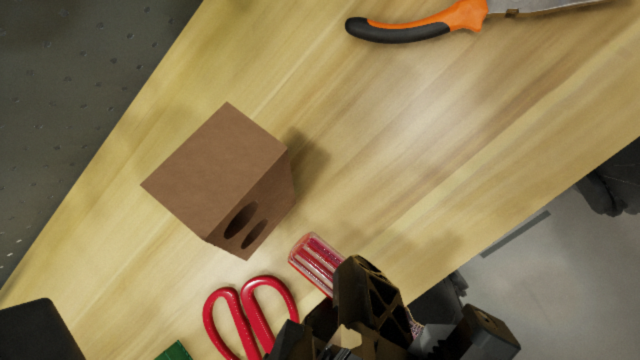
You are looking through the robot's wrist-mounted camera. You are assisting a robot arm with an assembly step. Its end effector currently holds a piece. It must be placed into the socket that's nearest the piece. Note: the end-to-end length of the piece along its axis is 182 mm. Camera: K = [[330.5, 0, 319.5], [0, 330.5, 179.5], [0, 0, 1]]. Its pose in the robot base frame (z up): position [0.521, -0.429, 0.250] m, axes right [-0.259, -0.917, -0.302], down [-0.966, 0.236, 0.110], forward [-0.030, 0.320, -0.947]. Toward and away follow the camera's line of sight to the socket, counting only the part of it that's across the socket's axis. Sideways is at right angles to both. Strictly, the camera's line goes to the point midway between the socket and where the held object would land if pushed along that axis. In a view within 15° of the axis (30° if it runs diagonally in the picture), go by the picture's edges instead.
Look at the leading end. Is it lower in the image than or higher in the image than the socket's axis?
higher
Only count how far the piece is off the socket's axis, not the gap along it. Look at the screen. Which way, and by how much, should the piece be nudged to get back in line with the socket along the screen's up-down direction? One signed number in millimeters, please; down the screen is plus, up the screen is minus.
+8.8 mm
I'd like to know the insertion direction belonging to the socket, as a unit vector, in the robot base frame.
[0.77, 0.63, 0.00]
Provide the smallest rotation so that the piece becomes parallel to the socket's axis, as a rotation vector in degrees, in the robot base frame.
[4, -5, -3]
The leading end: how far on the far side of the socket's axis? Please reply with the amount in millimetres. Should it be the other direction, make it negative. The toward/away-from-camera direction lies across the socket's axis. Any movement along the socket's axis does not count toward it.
3.9
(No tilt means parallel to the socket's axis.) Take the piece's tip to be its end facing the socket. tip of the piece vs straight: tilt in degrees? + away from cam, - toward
+7°
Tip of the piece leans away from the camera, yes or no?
Yes
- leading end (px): [298, 244]
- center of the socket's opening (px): [241, 219]
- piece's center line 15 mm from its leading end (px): [319, 262]
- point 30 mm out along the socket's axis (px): [283, 254]
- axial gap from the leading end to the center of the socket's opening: 32.3 mm
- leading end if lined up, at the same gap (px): [287, 257]
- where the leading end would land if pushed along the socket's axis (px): [254, 208]
